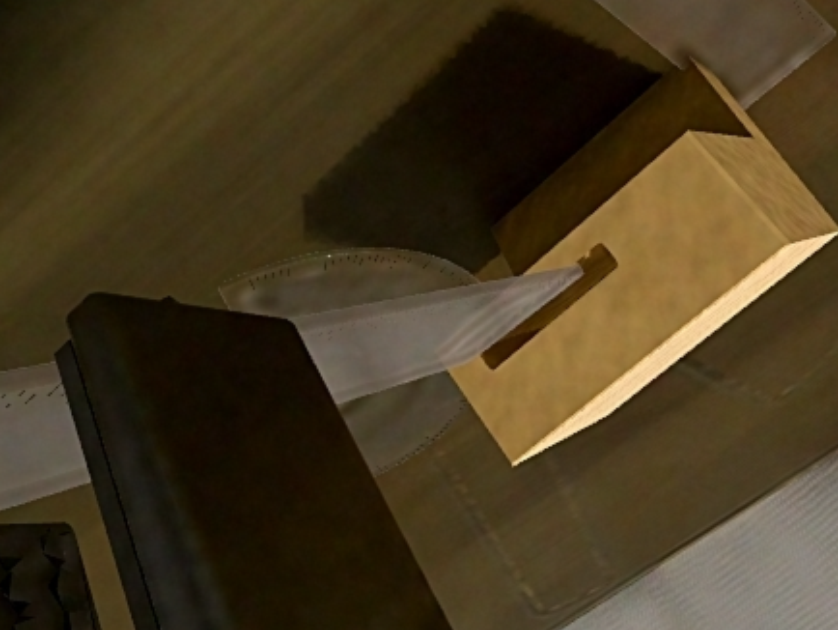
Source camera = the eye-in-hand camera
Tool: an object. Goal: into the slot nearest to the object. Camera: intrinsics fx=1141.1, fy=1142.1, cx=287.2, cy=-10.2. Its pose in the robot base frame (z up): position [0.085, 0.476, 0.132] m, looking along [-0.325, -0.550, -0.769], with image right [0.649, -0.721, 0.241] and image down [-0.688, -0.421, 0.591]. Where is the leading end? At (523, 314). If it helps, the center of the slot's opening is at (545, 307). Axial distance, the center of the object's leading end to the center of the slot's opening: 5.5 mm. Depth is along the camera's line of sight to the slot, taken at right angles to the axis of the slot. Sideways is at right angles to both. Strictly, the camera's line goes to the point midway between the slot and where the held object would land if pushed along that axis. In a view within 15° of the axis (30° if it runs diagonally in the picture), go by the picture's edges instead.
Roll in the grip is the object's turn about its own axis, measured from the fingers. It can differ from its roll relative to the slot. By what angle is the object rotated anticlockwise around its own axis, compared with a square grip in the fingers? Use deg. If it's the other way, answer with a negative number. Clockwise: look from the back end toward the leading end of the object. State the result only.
-1

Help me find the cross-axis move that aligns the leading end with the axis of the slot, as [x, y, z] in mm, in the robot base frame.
[1.8, -0.2, 0.5]

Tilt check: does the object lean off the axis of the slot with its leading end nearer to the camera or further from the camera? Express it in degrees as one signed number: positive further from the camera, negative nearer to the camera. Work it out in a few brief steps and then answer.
If it were straight, the object would be seen about 23° from end-on
It's seen about 24° from end-on
Its back end leans 24 - 23 = 1° further from the camera, so its leading end points nearer to the camera
Answer: -1

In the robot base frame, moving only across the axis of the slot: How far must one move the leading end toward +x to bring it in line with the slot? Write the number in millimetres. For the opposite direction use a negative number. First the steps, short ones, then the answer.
Move toward the bottom of the picture ≈ -0.2 mm, along [-0.38, -0.39, 0.84]
Move further from the camera ≈ -1.9 mm, along [-0.93, 0.16, -0.34]
x: -0.2 × -0.38 + -1.9 × -0.93 = 1.8 mm
Answer: +1.8

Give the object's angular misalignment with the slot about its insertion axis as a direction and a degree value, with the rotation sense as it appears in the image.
clockwise 3 deg

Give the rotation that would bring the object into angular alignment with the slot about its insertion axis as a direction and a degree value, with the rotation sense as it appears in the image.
anticlockwise 3 deg

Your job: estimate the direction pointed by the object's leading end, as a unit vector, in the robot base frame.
[0.01, -0.91, -0.41]

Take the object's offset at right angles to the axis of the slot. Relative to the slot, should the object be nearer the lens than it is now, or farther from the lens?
Nearer
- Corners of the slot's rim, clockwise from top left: (475, 348), (600, 240), (620, 264), (491, 372)
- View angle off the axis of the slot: 22°
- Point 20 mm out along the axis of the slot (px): (499, 320)
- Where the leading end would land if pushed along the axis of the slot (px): (535, 311)
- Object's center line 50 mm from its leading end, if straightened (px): (380, 352)
